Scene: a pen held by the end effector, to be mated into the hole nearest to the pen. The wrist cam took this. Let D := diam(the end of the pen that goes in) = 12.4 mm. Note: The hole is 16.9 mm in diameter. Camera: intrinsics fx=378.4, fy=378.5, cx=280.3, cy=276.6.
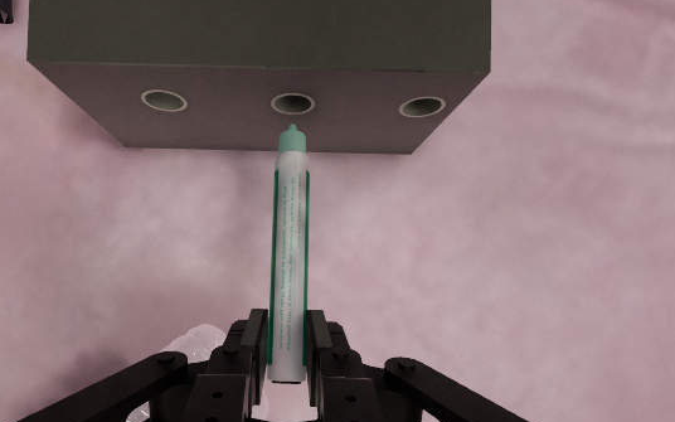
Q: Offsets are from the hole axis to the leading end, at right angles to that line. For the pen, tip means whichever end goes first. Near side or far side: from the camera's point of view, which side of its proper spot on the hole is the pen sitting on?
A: Far side
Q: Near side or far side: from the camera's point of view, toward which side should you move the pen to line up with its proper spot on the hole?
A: Near side
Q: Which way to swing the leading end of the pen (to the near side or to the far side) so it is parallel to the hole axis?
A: near side
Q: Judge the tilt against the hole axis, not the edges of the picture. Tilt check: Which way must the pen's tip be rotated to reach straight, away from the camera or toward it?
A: The tip must be rotated 12.5° toward the camera.
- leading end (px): (292, 124)
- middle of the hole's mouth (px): (292, 104)
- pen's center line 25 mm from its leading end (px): (291, 171)
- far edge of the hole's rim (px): (292, 112)
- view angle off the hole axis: 64.0 deg
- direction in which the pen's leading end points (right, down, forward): [0.03, -0.97, 0.24]
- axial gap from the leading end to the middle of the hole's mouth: 6.9 mm
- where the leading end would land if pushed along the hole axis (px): (293, 110)
